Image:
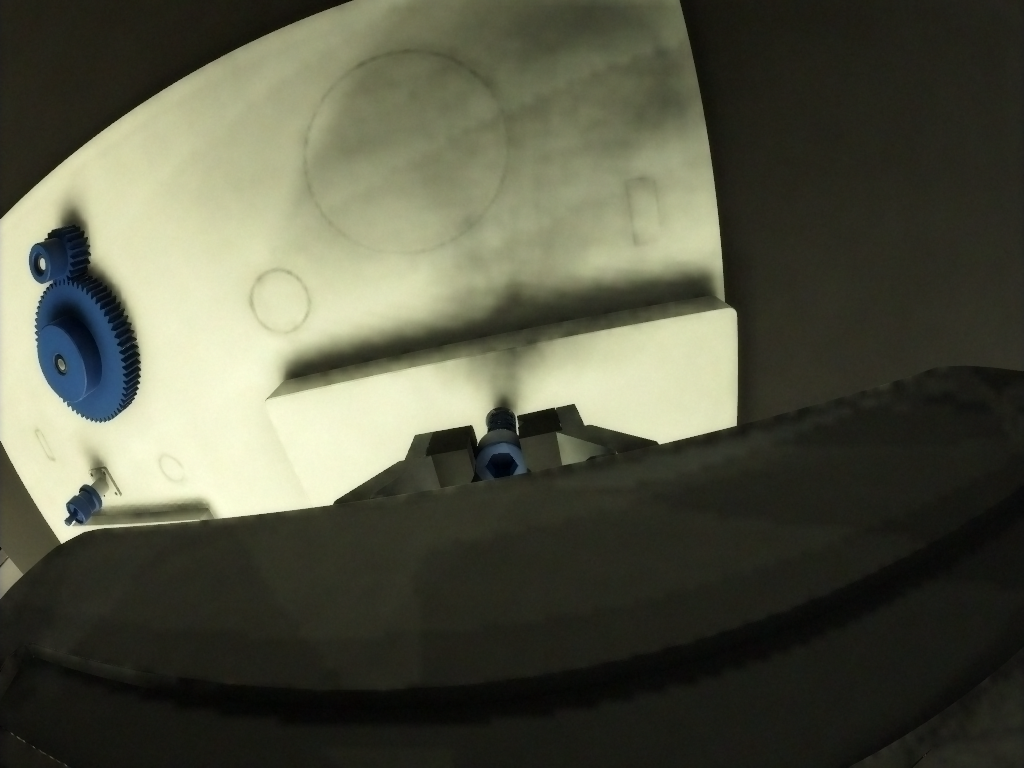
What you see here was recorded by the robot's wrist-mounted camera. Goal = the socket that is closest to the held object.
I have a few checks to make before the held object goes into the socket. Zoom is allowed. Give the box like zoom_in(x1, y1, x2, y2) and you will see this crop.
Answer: zoom_in(440, 360, 580, 500)
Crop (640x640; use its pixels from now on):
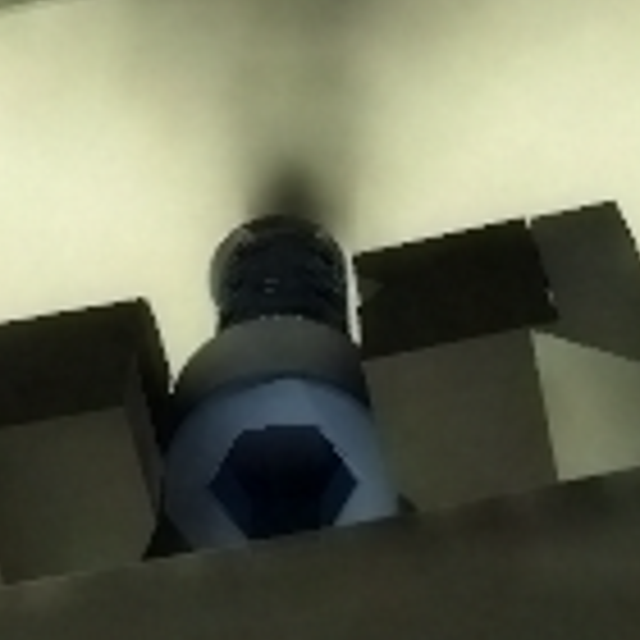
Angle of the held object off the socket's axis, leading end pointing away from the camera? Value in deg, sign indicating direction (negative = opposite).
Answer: 7
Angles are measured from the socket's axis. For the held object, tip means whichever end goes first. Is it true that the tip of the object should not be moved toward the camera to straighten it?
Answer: No
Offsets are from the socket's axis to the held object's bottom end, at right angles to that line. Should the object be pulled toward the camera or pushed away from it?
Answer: pushed
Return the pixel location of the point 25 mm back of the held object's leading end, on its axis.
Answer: (278, 458)
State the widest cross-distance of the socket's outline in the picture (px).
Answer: 138 px
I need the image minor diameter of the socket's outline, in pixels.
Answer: 119 px
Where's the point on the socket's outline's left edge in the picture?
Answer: (209, 278)
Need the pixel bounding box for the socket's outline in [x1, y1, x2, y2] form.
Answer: [210, 219, 347, 338]
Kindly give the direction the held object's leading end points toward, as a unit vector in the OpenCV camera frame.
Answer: [-0.01, -0.30, 0.95]
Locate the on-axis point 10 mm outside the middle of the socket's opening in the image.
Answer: (277, 359)
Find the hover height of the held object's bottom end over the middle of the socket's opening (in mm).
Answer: 3.6 mm
